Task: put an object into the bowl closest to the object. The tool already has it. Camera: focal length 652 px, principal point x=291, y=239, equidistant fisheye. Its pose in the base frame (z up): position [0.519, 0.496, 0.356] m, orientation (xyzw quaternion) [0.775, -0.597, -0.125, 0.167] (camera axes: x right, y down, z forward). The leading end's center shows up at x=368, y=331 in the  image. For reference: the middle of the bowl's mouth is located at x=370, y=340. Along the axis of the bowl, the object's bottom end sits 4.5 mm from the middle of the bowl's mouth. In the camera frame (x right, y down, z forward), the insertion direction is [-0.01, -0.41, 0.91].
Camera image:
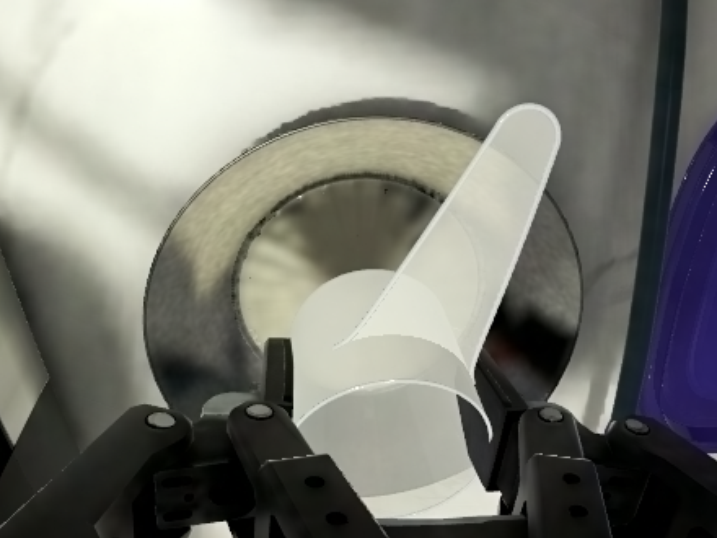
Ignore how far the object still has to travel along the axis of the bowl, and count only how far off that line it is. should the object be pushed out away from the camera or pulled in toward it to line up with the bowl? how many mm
pushed out away from the camera, 6.2 mm
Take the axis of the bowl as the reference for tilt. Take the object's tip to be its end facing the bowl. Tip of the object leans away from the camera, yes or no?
No
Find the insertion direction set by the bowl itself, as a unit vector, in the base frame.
[0.00, 0.00, -1.00]
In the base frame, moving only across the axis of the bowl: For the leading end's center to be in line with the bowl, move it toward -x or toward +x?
-x
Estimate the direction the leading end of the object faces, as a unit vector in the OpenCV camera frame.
[-0.01, -0.49, 0.87]
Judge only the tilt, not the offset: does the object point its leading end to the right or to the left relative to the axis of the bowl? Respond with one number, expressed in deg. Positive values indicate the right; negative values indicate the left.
+1
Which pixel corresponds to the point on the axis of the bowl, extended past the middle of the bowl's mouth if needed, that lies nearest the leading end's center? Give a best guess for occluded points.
x=372, y=349
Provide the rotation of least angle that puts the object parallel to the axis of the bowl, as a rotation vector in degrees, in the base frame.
[-1, 5, 0]
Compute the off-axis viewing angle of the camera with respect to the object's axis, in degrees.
38°
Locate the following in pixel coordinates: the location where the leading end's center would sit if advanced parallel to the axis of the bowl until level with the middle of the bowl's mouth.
x=366, y=323
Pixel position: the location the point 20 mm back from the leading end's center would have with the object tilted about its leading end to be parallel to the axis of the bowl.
x=376, y=372
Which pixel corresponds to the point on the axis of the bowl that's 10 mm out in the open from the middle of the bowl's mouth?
x=374, y=360
